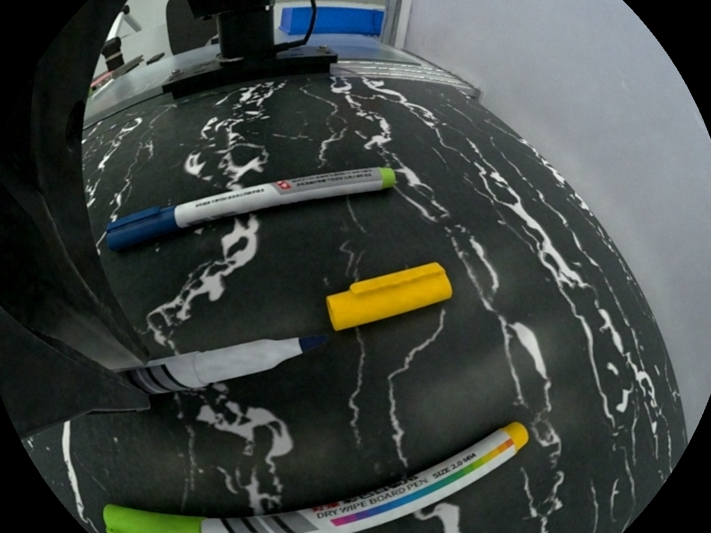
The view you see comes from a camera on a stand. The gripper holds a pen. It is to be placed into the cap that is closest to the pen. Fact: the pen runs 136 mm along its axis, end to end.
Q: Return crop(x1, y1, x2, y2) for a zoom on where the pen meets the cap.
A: crop(200, 250, 370, 420)
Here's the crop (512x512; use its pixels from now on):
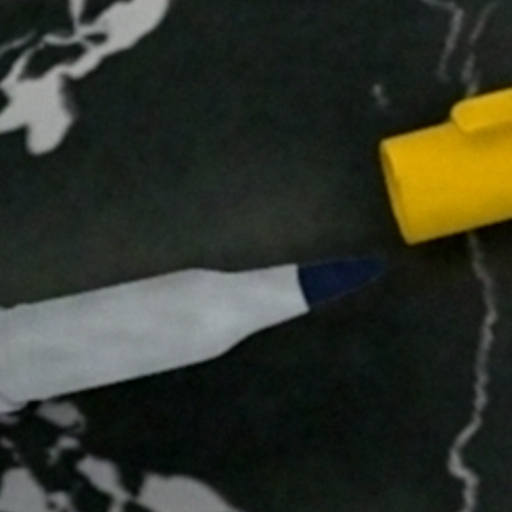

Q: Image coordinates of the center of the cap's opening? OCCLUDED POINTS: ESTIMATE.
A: (394, 192)

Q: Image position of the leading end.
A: (385, 264)

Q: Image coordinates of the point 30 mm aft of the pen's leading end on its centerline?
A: (69, 344)

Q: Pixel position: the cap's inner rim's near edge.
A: (398, 189)

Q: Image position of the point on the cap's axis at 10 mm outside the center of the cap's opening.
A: (299, 216)

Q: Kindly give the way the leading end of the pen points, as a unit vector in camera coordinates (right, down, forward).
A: [0.95, -0.26, 0.17]

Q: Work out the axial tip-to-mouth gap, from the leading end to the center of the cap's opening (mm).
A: 3.6 mm

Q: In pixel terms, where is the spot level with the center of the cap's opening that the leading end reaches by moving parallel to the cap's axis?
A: (425, 253)

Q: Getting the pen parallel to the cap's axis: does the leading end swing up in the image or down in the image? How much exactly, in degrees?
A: Down, 1 degree

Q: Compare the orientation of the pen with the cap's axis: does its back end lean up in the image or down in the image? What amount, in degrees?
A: Down, 1 degree

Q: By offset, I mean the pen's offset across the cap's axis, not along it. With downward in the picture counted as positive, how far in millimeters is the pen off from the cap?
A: +6.3 mm

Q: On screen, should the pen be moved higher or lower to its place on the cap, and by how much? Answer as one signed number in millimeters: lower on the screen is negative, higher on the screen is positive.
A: +6.3 mm

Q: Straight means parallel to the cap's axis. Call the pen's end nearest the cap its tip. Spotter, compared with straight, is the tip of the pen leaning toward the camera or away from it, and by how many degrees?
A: Toward the camera, 4°

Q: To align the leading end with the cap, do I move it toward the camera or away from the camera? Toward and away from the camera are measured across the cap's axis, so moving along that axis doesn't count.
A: Away

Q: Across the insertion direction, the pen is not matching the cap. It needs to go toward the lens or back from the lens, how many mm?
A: Back from the lens, 11.6 mm.

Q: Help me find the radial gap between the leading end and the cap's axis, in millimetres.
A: 13.2 mm
